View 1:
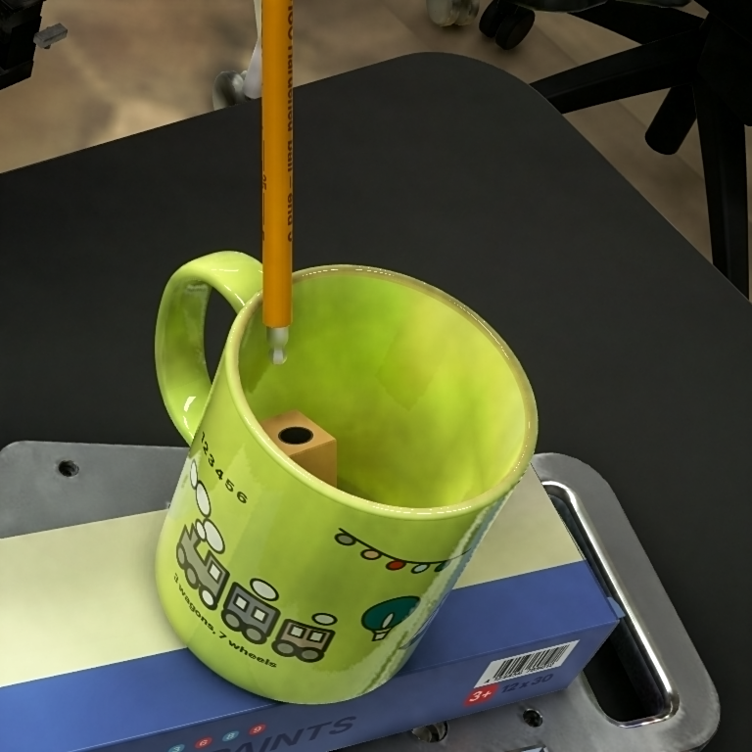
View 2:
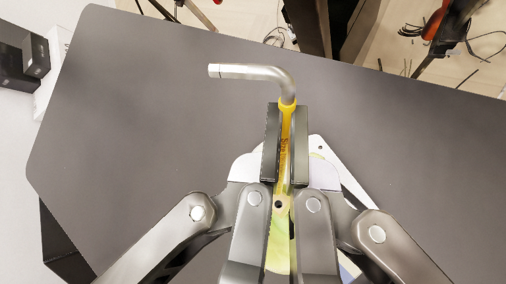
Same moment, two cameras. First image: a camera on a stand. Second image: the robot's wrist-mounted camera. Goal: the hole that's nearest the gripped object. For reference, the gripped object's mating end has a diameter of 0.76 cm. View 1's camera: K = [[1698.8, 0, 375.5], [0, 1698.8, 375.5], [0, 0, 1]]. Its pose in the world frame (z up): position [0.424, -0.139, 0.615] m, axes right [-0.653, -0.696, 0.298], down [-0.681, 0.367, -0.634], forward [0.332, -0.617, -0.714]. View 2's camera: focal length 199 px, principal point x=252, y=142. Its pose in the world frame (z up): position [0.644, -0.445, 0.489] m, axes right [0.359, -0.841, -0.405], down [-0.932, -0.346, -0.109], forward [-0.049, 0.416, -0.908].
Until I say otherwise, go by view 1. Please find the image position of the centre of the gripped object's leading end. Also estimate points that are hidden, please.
x=277, y=362

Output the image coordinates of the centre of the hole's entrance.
x=295, y=435

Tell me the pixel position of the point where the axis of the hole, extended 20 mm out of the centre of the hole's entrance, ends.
x=294, y=370

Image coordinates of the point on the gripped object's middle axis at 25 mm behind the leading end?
x=277, y=273

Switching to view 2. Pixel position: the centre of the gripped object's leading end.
x=277, y=194

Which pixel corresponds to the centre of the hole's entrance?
x=278, y=204

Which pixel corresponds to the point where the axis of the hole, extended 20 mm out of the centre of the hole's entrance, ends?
x=276, y=199

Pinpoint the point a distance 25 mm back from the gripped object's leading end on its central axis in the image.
x=278, y=186

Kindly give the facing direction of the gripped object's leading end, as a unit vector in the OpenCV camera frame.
[0.08, 0.51, 0.86]

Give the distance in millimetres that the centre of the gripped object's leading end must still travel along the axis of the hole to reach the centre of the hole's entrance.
21 mm

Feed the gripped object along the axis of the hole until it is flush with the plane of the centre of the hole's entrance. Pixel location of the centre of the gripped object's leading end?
x=279, y=199

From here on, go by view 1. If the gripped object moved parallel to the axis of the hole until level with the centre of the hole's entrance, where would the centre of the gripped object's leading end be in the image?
x=279, y=431

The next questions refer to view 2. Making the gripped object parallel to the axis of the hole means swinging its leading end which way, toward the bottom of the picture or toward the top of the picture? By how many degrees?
1 deg up

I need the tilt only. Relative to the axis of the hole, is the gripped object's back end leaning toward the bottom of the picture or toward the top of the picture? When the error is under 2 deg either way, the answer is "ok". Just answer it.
ok

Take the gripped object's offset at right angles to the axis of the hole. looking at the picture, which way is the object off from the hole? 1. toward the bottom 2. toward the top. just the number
2

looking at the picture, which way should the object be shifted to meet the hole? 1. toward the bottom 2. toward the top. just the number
1

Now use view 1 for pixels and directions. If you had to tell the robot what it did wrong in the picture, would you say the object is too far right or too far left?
I'd say it's too far left.

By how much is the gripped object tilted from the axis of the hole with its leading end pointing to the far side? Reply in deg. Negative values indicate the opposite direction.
-6

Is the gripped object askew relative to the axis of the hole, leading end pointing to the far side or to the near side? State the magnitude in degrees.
6 deg to the near side
